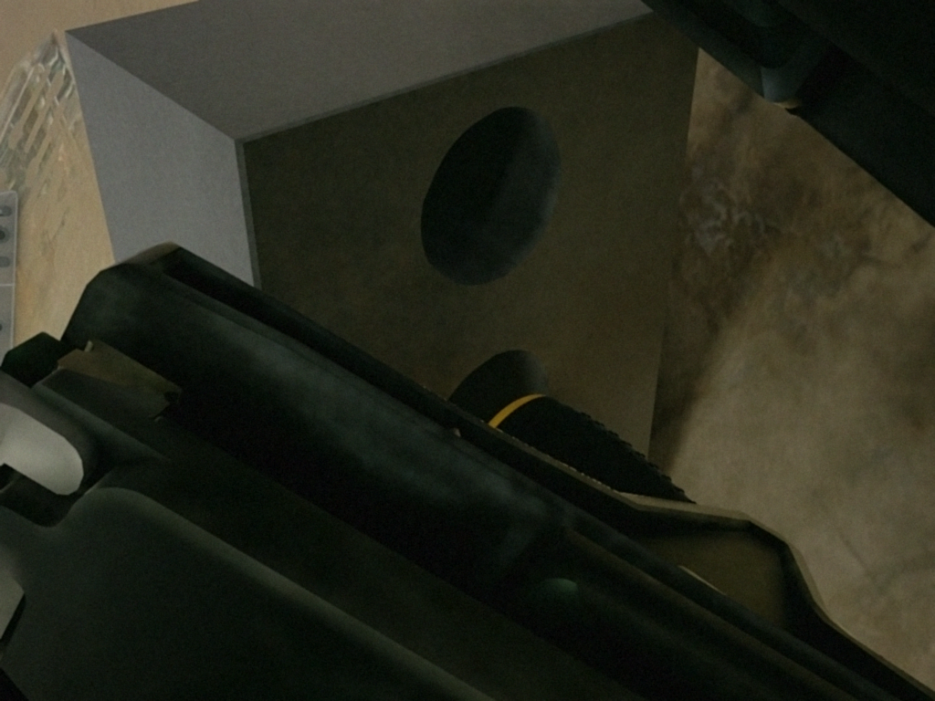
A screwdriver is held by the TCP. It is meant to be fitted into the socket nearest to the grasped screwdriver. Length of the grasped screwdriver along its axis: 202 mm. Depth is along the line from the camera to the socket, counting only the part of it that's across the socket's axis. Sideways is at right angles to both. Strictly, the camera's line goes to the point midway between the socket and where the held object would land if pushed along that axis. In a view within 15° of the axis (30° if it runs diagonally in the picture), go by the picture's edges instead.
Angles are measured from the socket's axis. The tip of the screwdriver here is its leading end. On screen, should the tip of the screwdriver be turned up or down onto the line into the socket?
down

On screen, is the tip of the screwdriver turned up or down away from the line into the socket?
up

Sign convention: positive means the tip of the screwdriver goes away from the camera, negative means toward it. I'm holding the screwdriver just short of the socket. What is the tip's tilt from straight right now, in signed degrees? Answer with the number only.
-10.2

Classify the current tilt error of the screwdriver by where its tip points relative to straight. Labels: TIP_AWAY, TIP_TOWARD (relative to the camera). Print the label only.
TIP_TOWARD
